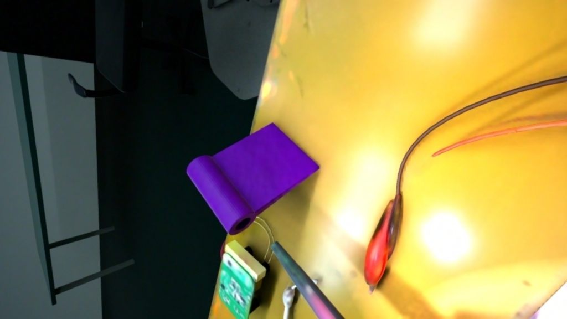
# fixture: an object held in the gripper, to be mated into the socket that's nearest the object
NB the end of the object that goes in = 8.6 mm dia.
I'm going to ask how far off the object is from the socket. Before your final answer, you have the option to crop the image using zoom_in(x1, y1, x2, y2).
zoom_in(210, 180, 320, 290)
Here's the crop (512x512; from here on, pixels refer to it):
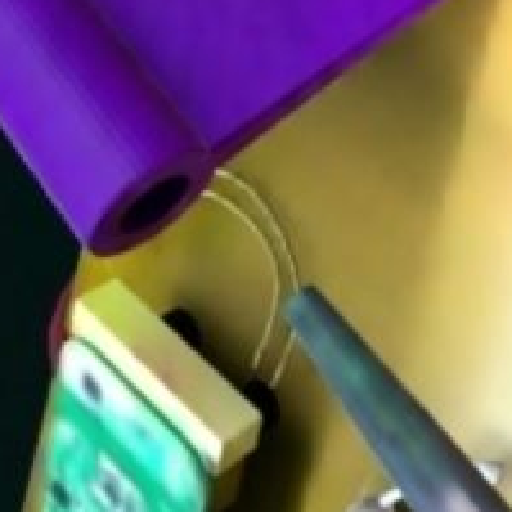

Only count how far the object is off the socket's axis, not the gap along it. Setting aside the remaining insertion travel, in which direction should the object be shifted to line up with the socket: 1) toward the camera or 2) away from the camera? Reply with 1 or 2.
1

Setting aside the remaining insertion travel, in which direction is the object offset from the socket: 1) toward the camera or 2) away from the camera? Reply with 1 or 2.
2

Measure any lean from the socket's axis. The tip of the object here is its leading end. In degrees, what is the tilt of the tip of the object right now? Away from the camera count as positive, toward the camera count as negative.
+6°

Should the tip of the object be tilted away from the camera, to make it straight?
No

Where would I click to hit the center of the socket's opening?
(154, 204)

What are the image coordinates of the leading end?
(298, 299)

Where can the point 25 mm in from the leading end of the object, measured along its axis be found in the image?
(428, 468)

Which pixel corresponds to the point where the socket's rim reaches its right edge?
(189, 177)

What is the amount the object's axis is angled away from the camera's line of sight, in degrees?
71°

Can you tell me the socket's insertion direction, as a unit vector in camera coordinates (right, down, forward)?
[-0.63, -0.64, 0.44]

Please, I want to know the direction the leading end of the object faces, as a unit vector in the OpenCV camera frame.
[-0.61, -0.59, 0.53]

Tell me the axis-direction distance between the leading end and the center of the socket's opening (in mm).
20.6 mm

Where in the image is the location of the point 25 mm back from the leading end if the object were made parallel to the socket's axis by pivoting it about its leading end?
(430, 469)

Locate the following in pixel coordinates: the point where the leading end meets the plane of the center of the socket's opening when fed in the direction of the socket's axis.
(203, 176)

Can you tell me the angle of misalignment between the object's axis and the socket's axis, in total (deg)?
6°
